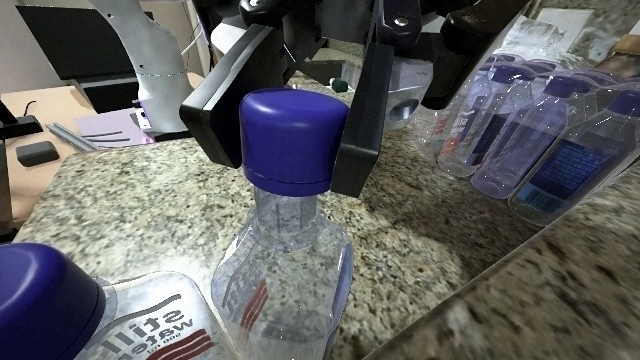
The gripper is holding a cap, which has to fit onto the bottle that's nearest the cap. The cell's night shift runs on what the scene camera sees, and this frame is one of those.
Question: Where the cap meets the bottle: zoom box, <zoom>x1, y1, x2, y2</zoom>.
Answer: <zoom>190, 60, 450, 320</zoom>
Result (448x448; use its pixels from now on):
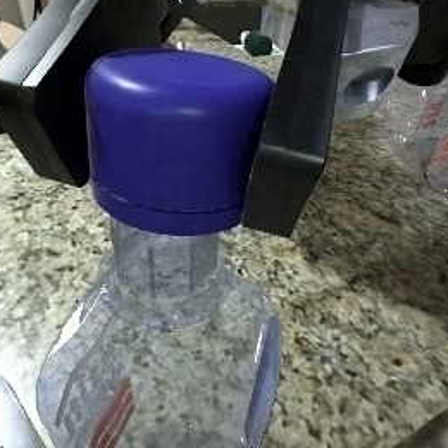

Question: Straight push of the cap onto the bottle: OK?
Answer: No. Swing the cap's tail end 4 degrees left and 5 degrees toward the camera, pivoting on its leading end. Move the cap 2.9 mm left and 8.2 mm away from the camera. Then slide it straight on.

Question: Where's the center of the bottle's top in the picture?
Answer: (164, 209)

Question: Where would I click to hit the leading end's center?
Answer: (178, 186)

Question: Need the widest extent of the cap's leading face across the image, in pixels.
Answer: 170 px

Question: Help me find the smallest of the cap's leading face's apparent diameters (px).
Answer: 85 px

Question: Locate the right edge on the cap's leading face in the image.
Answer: (259, 190)

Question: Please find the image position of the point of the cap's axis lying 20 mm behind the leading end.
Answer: (187, 69)

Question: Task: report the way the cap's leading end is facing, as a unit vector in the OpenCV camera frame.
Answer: [-0.13, 0.84, 0.53]

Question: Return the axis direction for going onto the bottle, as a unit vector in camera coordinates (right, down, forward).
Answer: [-0.07, 0.78, 0.62]

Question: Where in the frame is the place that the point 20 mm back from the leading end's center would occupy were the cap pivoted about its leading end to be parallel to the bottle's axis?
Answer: (177, 72)

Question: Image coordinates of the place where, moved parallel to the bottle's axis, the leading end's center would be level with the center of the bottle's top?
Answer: (179, 235)

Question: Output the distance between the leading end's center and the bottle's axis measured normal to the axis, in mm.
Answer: 8.7 mm

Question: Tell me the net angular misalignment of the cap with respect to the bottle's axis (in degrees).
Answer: 7 degrees
